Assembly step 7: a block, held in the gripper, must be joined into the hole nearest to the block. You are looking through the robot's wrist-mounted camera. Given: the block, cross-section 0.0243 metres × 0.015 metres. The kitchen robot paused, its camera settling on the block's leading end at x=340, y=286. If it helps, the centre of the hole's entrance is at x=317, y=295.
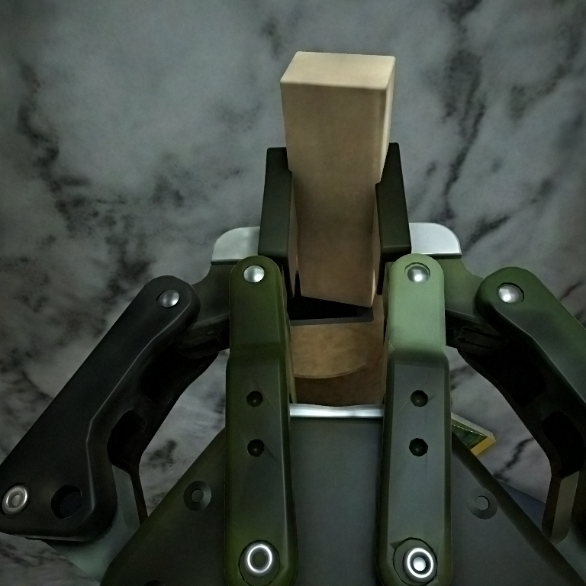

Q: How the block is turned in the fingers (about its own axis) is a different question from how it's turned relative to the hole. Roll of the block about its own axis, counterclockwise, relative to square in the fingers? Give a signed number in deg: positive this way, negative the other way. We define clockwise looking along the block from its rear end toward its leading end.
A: -13.2
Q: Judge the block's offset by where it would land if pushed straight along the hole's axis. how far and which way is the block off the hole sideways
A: 8.0 mm right
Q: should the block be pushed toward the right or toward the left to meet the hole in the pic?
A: toward the left
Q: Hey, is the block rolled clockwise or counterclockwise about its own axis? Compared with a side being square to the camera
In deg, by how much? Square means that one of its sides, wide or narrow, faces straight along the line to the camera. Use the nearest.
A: 12.6 degrees clockwise
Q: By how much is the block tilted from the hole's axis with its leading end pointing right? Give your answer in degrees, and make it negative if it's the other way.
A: -0.2
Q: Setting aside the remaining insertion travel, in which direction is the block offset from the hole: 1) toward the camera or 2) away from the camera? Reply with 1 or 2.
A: 2
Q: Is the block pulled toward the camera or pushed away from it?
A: pushed
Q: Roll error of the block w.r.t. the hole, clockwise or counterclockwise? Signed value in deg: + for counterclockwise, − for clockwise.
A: -16.0
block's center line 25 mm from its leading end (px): x=339, y=233
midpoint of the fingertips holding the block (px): x=333, y=170
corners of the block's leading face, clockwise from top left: x=311, y=265, x=379, y=275, x=371, y=308, x=300, y=296
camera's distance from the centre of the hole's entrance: 17.7 cm
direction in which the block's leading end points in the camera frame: [0.08, 0.64, 0.76]
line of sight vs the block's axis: 40.9 degrees
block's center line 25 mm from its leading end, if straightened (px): x=339, y=232
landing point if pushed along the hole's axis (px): x=340, y=291
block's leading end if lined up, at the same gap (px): x=317, y=290
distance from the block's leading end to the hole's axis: 8.1 mm
